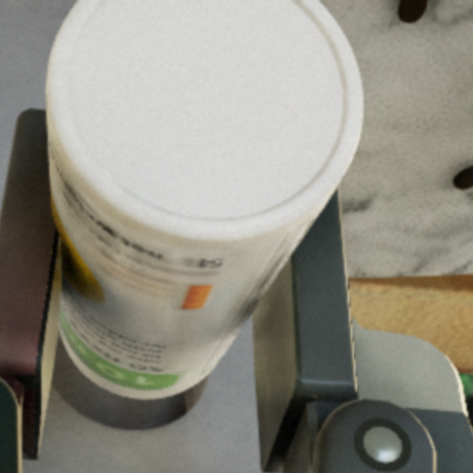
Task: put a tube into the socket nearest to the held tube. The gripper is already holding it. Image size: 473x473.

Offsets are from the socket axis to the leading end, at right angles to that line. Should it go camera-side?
No.

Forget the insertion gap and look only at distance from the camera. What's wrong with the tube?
Too close to the camera.

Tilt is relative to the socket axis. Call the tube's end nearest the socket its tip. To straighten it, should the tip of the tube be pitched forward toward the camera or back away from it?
The tip should be pitched forward toward the camera.

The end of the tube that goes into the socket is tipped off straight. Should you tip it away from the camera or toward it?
toward

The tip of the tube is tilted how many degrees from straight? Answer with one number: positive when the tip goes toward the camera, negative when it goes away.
-22°
